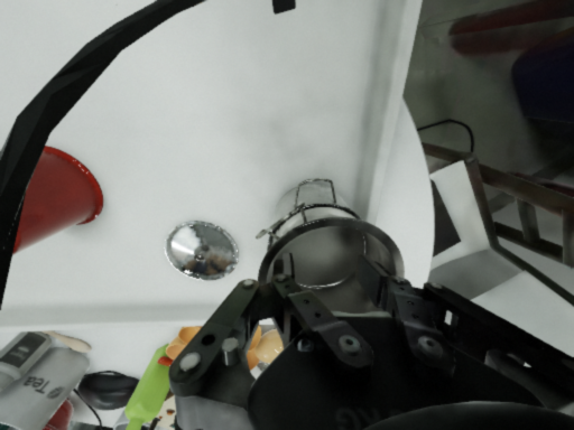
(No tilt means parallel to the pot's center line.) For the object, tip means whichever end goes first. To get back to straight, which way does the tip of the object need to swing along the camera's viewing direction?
Toward the camera
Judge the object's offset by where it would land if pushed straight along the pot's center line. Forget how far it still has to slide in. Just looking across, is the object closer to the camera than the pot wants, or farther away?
closer
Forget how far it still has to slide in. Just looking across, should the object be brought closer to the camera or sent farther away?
farther away
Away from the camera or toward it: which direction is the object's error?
Toward the camera.
